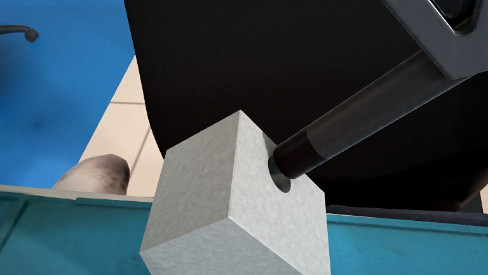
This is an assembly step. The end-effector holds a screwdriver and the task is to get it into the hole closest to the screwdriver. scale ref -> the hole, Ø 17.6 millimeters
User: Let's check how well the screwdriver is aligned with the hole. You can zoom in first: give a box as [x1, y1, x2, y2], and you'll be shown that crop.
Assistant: [220, 60, 400, 240]
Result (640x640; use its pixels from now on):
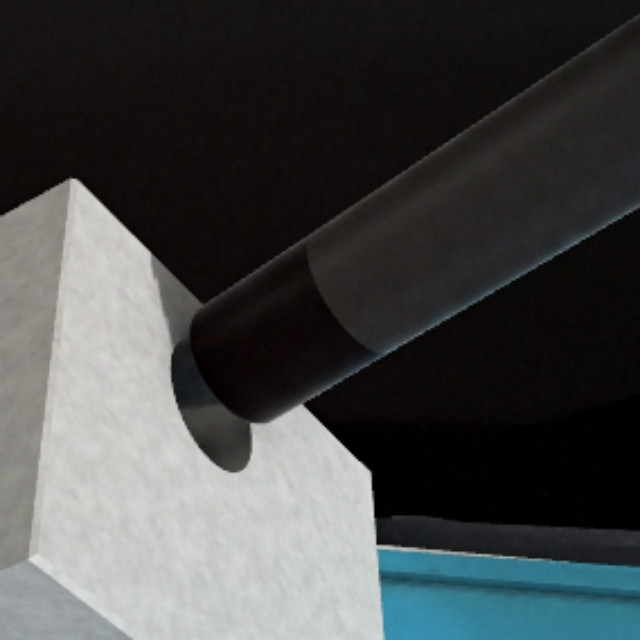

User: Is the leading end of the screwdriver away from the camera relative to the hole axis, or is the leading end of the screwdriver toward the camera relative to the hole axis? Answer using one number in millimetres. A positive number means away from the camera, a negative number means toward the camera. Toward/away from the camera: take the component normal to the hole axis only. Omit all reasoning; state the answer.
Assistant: 3.1

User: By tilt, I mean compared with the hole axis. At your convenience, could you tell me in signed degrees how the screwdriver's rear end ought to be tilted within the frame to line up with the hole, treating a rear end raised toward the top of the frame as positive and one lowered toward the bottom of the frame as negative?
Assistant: -7°

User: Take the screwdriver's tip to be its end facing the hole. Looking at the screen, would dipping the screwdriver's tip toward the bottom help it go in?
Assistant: No

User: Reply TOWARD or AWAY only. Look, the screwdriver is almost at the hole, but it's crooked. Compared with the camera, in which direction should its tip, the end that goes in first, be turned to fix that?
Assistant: TOWARD
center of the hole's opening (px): [212, 404]
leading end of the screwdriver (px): [230, 367]
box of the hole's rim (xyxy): [170, 338, 252, 472]
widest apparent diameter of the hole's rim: 144 px
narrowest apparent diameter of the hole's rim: 63 px
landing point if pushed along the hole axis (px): [211, 376]
